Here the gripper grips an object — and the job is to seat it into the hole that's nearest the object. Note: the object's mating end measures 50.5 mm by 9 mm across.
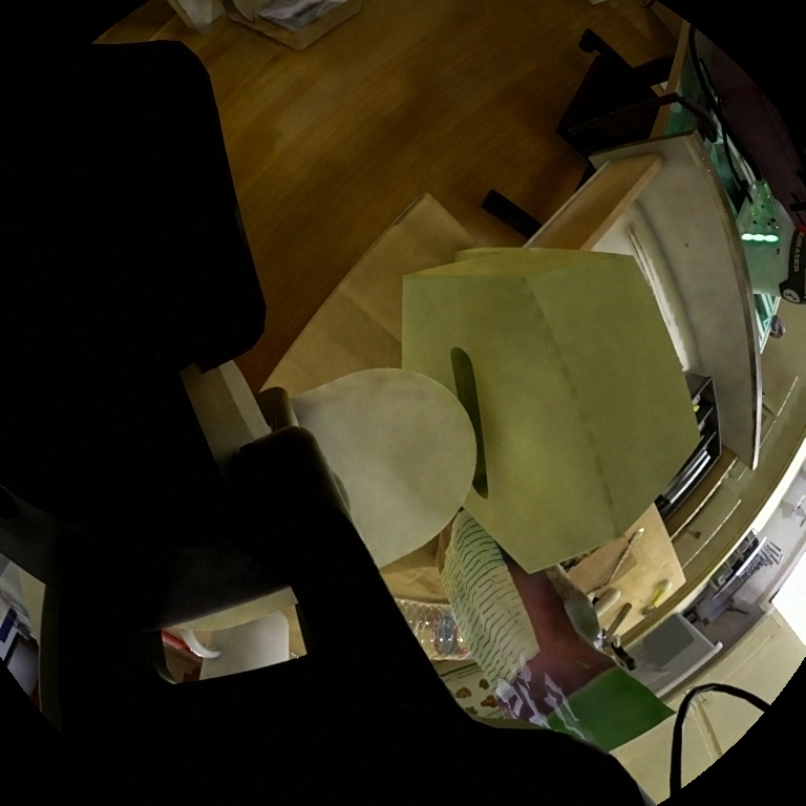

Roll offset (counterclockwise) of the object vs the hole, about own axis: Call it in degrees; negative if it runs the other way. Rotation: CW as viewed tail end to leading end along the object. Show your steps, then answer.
Across its leading end, its midline runs from (465, 403) to (476, 459)
Matched to the hole, that would run from (467, 403) to (475, 458)
So it's rolled about 4° counterclockwise
=> 4
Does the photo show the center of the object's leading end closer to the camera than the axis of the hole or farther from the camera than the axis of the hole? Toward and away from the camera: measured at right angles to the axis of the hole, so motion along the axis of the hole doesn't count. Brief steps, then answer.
Leading end at (471, 432), hole at (472, 432)
Gap along the axis ≈ 5.2 mm
Pushed straight in, it lands at (487, 424)
Its miss has a component of 17.4 px closer to the camera
Scale that way ≈ 1.62 px/mm
Offset = 17.4 / 1.62 = 10.7 mm
=> closer
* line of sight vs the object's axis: 65 deg
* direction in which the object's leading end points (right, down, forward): [0.88, -0.39, 0.29]
